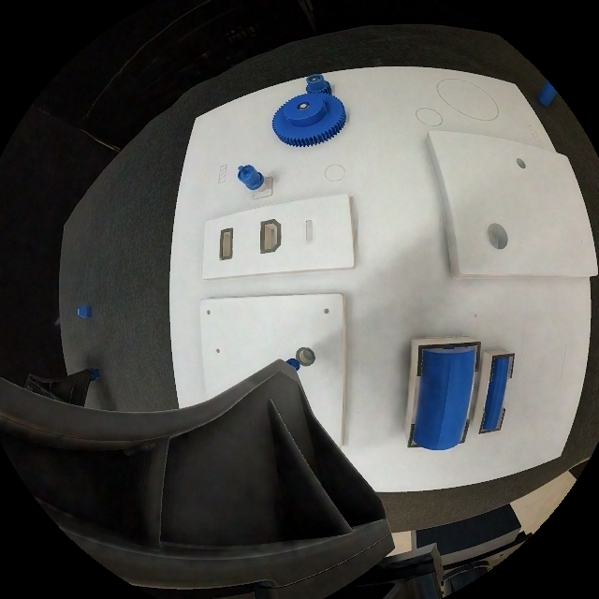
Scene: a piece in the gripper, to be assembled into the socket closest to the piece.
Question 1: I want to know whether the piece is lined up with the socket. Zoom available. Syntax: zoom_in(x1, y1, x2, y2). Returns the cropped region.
zoom_in(250, 320, 350, 420)
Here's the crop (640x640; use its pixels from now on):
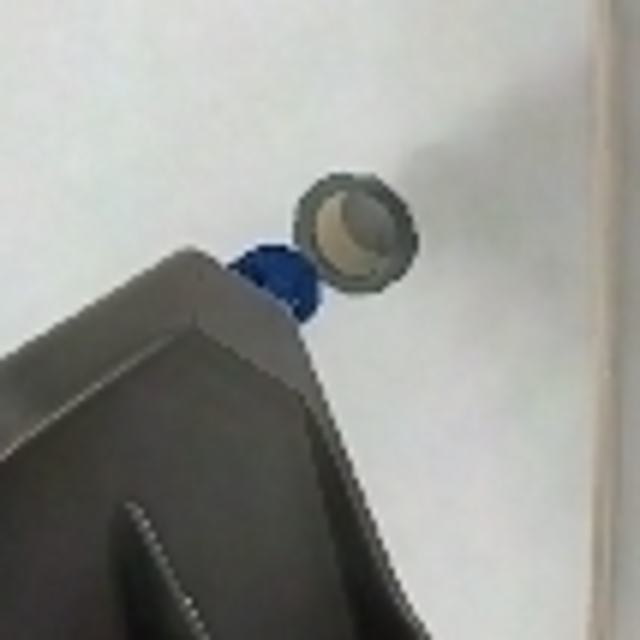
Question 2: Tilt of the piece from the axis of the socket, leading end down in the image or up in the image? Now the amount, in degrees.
Unclear from this view: probably between 9 deg up and 38 deg down. I'd look again from closer, or from another side.
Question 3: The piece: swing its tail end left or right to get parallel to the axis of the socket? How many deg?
Unclear from this view: probably between 36 deg left and 11 deg right. I'd look again from closer, or from another side.
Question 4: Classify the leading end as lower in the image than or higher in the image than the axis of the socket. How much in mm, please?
Lower, 1.2 mm
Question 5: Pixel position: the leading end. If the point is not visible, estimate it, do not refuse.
[278, 286]
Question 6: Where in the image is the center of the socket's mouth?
[353, 235]
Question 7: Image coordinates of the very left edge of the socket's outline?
[311, 232]
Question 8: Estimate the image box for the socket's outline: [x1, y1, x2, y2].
[311, 192, 397, 278]
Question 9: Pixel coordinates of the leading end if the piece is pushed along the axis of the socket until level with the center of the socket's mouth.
[334, 245]
